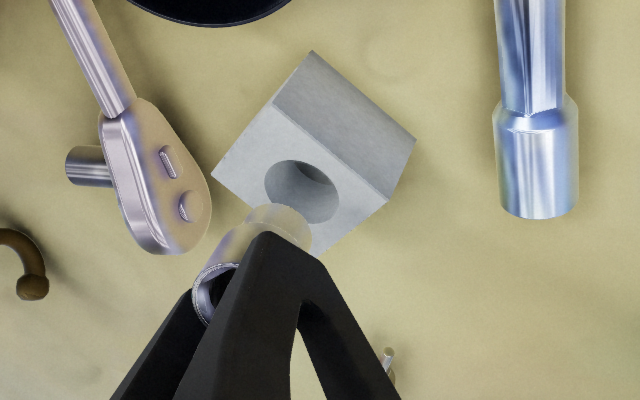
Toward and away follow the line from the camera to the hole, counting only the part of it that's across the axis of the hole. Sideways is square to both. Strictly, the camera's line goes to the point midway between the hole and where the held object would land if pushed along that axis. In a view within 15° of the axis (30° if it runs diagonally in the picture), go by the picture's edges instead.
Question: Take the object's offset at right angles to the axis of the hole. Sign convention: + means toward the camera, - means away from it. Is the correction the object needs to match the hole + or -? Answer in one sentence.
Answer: The correction is -.

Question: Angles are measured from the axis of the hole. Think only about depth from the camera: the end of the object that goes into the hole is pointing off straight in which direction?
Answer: Away from the camera
